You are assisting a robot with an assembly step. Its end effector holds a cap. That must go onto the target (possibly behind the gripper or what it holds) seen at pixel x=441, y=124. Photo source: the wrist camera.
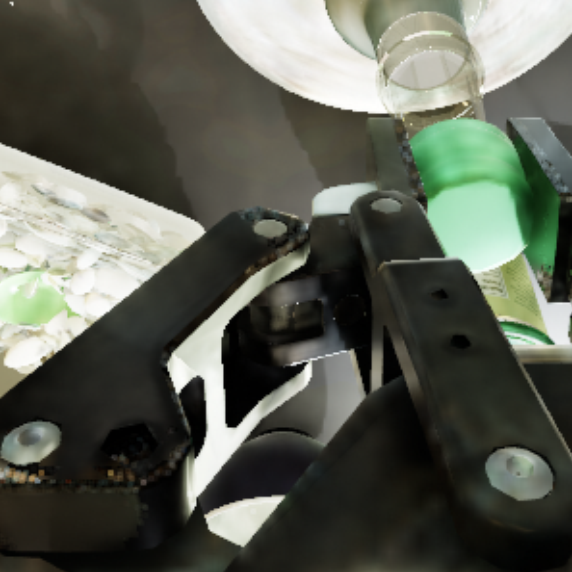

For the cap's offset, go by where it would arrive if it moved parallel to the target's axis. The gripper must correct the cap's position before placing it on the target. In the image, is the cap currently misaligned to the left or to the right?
To the right
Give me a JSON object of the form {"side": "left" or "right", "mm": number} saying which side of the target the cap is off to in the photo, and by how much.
{"side": "right", "mm": 1}
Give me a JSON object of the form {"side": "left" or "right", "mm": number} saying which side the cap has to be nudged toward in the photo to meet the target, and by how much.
{"side": "left", "mm": 1}
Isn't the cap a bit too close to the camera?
No
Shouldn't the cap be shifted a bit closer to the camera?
Yes
